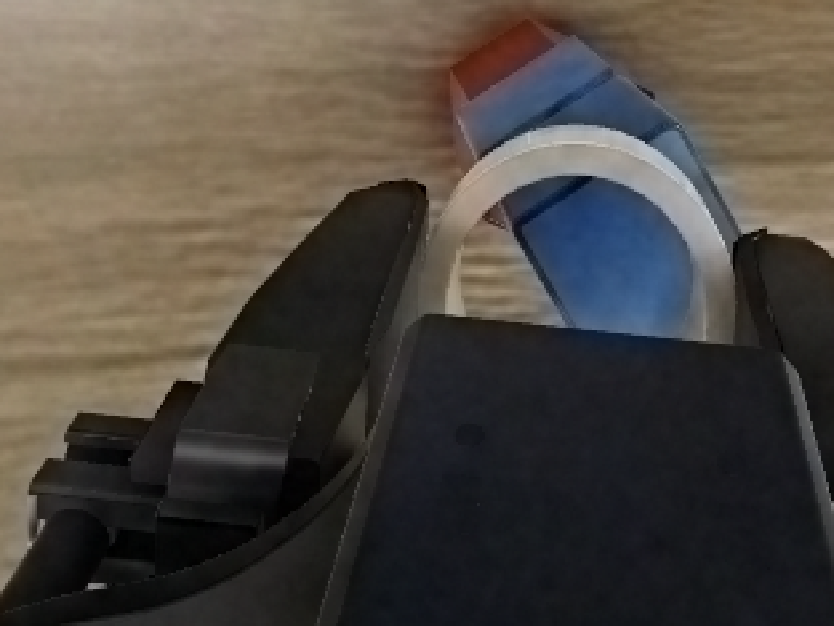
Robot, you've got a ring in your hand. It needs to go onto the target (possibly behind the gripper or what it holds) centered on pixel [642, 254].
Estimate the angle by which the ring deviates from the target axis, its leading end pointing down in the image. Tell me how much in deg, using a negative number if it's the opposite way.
7

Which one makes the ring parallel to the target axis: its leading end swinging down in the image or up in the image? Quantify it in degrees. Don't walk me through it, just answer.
Up, 7 deg

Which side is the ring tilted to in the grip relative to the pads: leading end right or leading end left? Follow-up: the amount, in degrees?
0 deg

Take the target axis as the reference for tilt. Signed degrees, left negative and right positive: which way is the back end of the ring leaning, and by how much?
-14°

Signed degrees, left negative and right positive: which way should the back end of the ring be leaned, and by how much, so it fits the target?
+14°

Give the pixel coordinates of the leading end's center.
[575, 274]

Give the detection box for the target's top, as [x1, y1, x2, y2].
[506, 113, 771, 396]

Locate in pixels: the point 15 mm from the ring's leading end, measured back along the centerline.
[575, 308]

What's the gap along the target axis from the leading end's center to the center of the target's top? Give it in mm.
6.3 mm

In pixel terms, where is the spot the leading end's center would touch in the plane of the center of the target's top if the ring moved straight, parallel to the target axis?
[565, 256]

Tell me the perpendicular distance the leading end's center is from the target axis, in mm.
11.6 mm
